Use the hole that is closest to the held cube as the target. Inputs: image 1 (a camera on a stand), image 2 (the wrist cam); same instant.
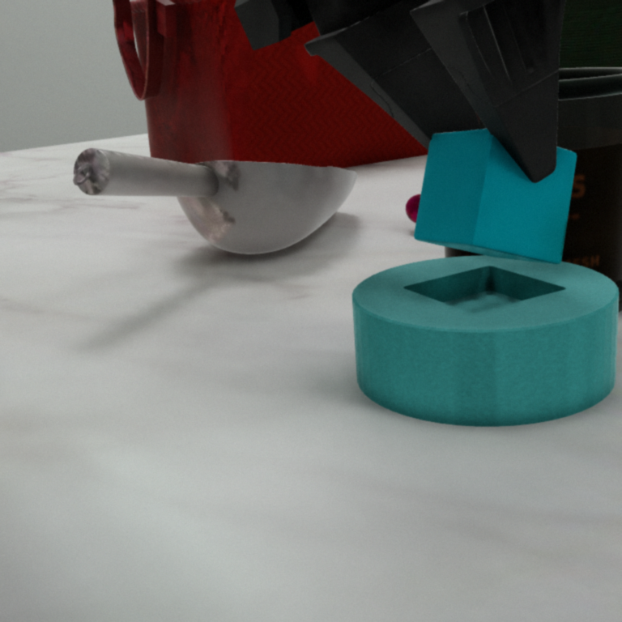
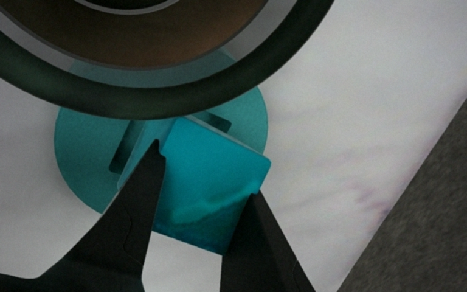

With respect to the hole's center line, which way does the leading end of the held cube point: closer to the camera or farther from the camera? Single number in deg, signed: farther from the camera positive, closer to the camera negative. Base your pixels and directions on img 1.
-17

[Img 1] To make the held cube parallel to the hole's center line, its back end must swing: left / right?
Left

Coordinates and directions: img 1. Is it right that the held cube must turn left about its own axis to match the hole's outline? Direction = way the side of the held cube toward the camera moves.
No

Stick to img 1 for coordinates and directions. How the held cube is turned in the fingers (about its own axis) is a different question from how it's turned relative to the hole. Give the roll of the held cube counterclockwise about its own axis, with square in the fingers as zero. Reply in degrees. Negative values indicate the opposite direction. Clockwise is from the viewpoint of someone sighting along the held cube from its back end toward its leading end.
-2

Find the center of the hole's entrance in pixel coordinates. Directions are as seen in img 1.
(481, 287)

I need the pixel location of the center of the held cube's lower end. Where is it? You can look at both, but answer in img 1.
(483, 251)

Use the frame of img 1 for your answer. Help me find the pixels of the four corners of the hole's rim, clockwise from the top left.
(399, 286), (490, 265), (568, 288), (471, 313)

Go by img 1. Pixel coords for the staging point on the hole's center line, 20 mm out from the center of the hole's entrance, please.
(480, 233)

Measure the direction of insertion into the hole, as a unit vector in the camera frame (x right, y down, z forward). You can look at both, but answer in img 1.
[0.07, 0.95, 0.30]

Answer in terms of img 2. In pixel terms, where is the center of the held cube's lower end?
(177, 160)

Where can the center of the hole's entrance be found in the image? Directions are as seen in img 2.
(169, 145)

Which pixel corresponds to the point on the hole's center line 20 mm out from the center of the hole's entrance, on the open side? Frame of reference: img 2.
(177, 170)

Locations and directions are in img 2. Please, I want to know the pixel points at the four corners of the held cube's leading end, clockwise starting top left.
(156, 97), (236, 138), (195, 218), (112, 185)

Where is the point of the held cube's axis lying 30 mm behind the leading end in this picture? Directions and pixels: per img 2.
(197, 178)

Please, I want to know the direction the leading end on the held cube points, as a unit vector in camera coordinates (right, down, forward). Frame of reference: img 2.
[-0.37, -0.17, 0.91]

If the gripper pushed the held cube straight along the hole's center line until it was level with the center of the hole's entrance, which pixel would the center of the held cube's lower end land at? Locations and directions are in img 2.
(171, 144)

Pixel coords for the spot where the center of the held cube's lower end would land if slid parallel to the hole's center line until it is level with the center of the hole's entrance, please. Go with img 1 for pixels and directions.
(484, 287)
